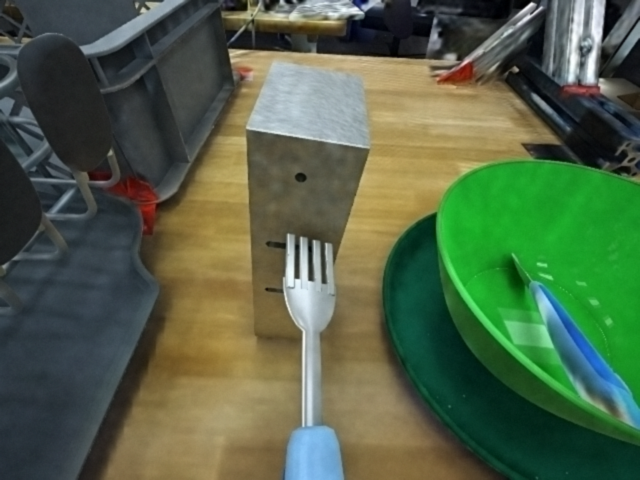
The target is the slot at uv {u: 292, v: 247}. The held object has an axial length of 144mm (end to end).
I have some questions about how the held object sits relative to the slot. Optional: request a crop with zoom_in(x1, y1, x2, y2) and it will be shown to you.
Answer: zoom_in(150, 100, 490, 440)
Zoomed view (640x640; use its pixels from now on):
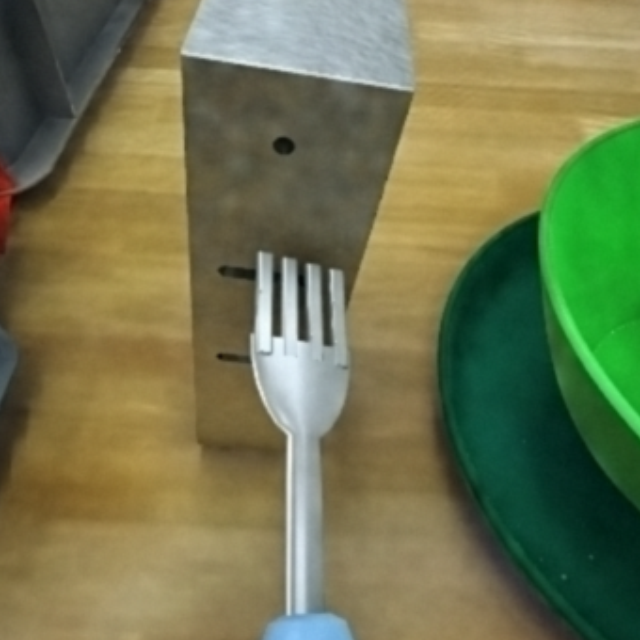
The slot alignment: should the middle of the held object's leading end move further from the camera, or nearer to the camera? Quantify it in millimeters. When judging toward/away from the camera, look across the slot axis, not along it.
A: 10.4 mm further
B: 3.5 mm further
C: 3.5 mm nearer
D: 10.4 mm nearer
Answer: A
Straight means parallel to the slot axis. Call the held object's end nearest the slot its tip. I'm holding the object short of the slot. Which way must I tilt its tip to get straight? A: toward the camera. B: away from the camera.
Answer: B
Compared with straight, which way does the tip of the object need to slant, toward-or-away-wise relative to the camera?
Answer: Away from the camera
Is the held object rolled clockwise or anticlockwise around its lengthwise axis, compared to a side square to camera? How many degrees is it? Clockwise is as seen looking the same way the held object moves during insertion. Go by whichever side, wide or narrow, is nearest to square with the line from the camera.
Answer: clockwise, 26°
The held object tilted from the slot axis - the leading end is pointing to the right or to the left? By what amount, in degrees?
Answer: left, 6°
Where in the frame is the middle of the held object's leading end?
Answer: x=301, y=261
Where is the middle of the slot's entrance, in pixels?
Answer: x=267, y=276
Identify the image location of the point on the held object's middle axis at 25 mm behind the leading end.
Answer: x=302, y=392
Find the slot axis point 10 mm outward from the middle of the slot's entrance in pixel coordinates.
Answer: x=262, y=316
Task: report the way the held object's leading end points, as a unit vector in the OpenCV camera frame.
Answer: [-0.03, -0.86, 0.52]
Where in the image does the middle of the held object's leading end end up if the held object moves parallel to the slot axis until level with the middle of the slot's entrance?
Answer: x=302, y=246
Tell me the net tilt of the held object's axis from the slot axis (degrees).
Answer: 11°
